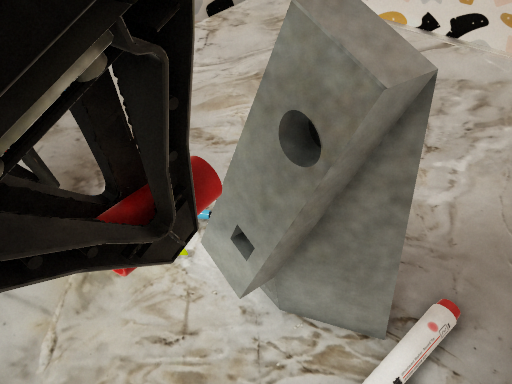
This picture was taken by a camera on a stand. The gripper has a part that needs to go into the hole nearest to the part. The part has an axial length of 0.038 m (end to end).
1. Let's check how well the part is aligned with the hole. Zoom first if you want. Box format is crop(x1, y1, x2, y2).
crop(110, 10, 410, 310)
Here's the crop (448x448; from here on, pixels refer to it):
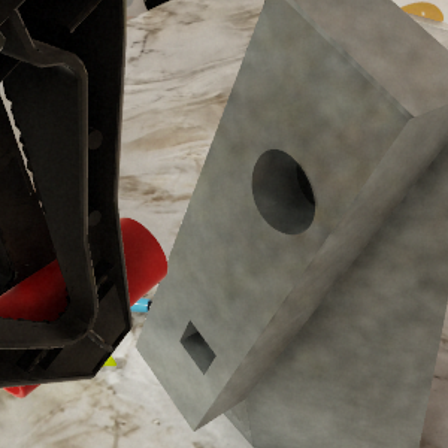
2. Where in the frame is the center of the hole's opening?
[281, 193]
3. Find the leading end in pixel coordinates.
[140, 249]
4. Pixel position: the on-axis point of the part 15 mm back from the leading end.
[87, 289]
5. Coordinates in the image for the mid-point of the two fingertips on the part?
[70, 324]
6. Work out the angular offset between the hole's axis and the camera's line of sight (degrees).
49
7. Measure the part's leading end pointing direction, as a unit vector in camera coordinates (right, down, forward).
[0.64, -0.55, 0.54]
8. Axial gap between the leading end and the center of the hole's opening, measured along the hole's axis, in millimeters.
38.2 mm
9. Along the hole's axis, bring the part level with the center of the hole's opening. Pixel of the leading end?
[271, 194]
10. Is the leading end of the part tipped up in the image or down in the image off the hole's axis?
Up
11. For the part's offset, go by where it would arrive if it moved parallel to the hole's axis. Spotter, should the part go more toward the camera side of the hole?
Yes
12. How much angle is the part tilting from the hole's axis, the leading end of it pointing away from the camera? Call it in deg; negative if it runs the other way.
3
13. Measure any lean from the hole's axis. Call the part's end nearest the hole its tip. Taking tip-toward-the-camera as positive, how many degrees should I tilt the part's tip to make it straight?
3 degrees
